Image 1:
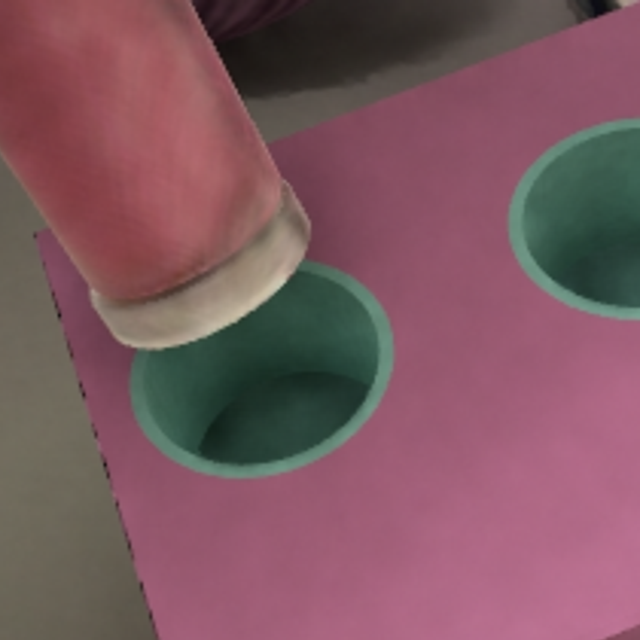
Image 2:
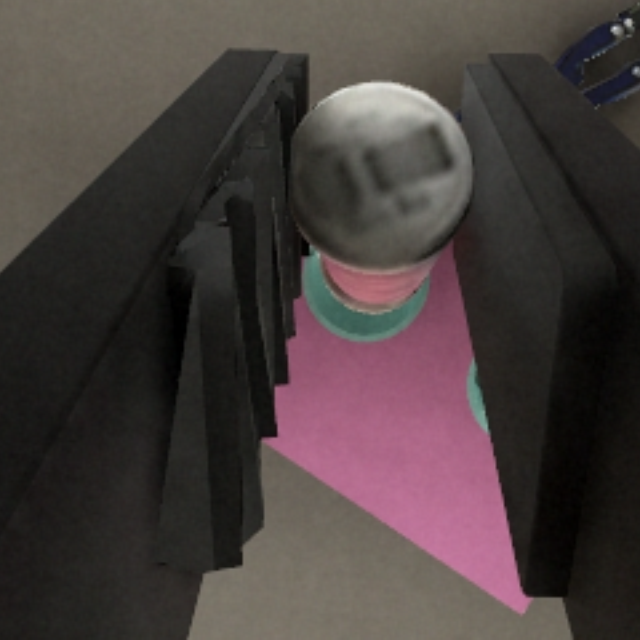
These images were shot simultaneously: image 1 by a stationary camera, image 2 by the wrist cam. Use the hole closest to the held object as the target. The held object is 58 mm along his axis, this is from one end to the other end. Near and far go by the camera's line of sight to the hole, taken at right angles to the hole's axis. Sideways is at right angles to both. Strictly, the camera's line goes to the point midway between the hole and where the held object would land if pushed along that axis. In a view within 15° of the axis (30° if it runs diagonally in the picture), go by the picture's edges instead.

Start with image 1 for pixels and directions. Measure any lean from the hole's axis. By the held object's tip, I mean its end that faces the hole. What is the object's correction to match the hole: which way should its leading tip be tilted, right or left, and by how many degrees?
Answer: Left, 8 degrees
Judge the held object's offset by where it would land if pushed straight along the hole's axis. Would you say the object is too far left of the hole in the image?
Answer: Yes
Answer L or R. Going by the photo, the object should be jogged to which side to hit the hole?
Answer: R
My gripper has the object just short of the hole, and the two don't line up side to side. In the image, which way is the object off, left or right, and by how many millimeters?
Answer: Left, 1 mm
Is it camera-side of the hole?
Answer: No.
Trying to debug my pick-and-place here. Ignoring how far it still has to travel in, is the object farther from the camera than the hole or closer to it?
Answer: Farther
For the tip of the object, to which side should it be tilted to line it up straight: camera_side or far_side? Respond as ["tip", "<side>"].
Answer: ["tip", "far_side"]
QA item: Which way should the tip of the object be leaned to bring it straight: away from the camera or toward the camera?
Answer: The tip should be leaned 21° away from the camera.
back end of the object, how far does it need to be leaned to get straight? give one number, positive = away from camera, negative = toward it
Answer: -21°
